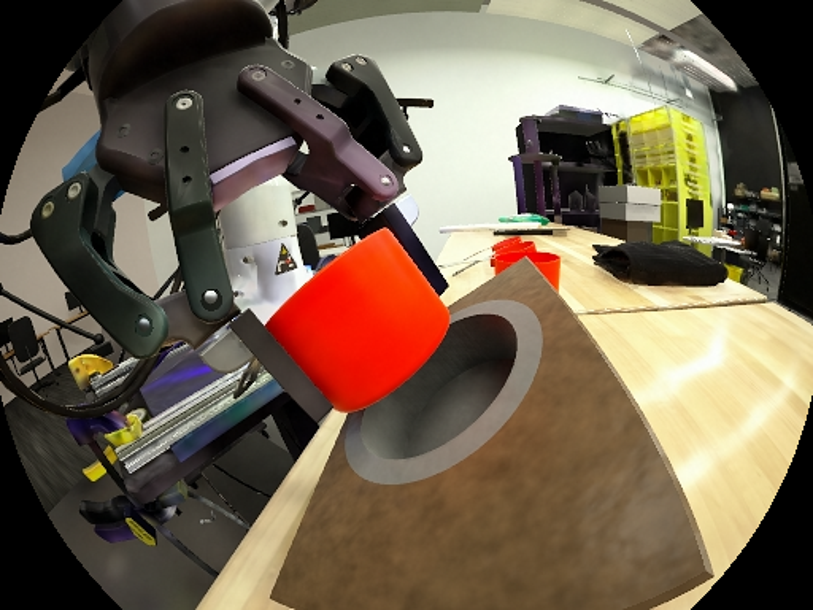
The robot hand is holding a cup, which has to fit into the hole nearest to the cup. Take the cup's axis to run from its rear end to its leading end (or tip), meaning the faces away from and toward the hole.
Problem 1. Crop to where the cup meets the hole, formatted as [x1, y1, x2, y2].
[230, 200, 580, 550]
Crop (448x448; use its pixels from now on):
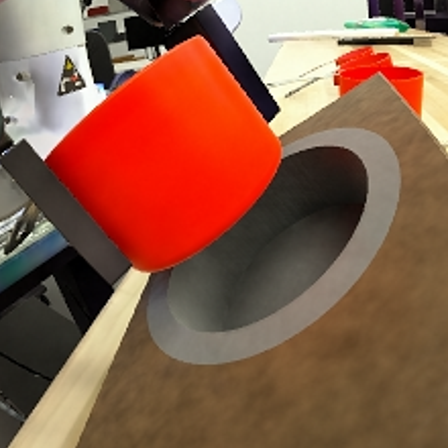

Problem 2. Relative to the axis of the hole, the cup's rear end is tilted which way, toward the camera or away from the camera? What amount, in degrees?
5° away

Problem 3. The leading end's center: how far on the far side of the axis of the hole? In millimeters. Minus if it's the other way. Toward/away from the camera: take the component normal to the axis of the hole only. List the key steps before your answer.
Leading end at [208, 206], hole at [258, 227]
Gap along the axis ≈ 4.4 mm
Pushed straight in, it lands at [219, 218]
Its miss has a component of 32.8 px away from the camera
Scale that way ≈ 1.75 px/mm
Offset = 32.8 / 1.75 = 18.7 mm
Answer: 18.7

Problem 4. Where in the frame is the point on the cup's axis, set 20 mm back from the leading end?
[159, 149]

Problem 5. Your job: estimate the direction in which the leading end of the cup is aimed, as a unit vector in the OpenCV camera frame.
[0.62, 0.77, 0.15]

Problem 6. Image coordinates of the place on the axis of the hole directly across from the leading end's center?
[246, 214]
